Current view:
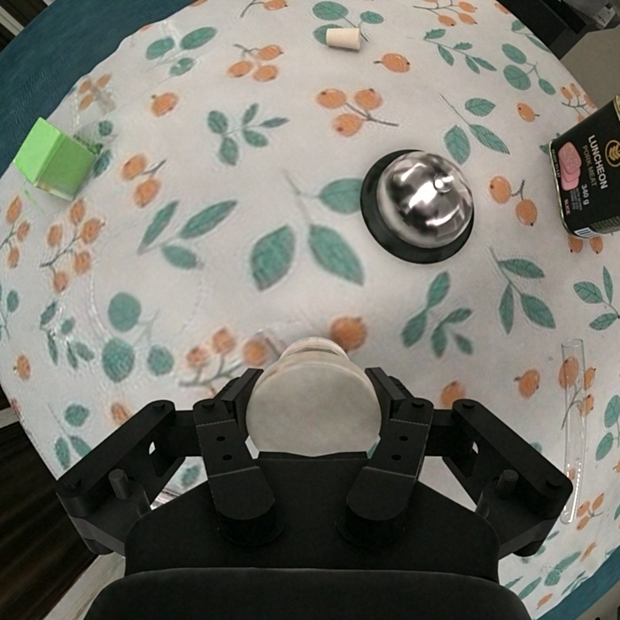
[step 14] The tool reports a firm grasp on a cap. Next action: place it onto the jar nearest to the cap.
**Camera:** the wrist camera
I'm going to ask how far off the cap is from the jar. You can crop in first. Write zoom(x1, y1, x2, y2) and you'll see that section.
zoom(180, 290, 400, 510)
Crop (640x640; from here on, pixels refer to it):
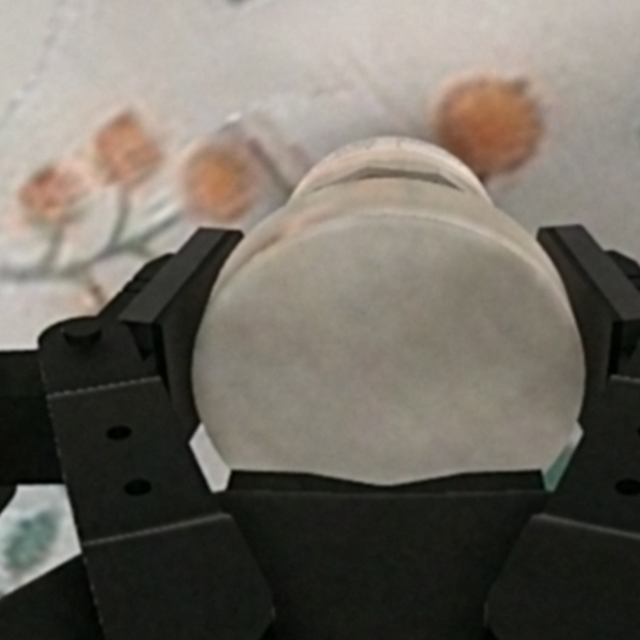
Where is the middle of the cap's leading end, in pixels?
(388, 350)
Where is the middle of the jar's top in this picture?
(389, 301)
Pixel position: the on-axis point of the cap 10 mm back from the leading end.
(388, 385)
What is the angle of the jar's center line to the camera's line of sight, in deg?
16°
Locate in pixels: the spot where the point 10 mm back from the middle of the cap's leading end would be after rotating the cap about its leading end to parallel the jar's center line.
(388, 373)
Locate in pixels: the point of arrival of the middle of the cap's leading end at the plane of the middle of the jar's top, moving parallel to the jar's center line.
(389, 300)
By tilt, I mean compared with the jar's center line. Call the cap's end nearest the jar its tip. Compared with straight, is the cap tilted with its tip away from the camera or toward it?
It's tilted with its tip toward the camera.
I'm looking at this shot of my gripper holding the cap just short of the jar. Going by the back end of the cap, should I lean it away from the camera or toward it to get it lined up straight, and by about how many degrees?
Toward the camera, 11°
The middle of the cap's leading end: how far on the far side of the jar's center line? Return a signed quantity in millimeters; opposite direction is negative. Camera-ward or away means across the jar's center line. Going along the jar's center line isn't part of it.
0
